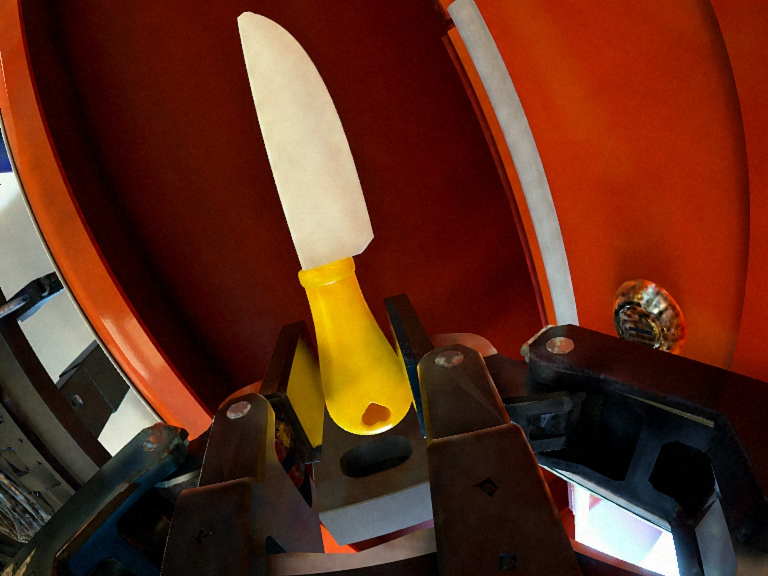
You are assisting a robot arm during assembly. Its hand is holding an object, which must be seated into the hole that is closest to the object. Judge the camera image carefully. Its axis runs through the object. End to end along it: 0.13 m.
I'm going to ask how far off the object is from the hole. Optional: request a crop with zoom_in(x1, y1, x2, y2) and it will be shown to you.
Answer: zoom_in(150, 126, 600, 576)
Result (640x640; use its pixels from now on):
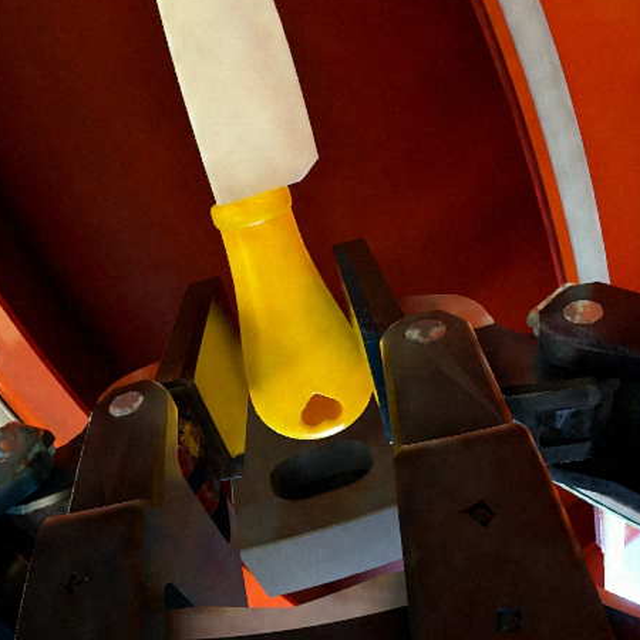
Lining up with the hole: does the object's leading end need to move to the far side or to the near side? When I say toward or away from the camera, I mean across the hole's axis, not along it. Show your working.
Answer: Leading end at (326, 426), hole at (321, 469)
Gap along the axis ≈ 17.7 mm
Pushed straight in, it lands at (343, 475)
Its miss has a component of 13.4 px to the near side
Scale that way ≈ 2.77 px/mm
Offset = 13.4 / 2.77 = 4.8 mm
=> far side
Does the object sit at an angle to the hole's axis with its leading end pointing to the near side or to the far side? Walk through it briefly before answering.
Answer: If it were straight, the object would be seen about 49° from end-on
It's seen about 51° from end-on
Its rear end leans 51 - 49 = 2° to the far side, so its leading end points to the near side
=> near side
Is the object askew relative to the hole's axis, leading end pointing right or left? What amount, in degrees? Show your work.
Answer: Leading end at (326, 426)
50 mm back along its center line: (259, 224)
If it were straight, that would be at (260, 226)
The difference has a component of 0.5 px left
At about 5.38 px/mm, that's 0.5 / 5.38 = 0.1 mm
Its rear end leans asin(0.1 / 50) = 0° that way
=> 0 degrees
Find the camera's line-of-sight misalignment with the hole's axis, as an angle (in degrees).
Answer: 44
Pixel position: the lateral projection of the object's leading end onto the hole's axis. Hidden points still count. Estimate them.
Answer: (302, 421)
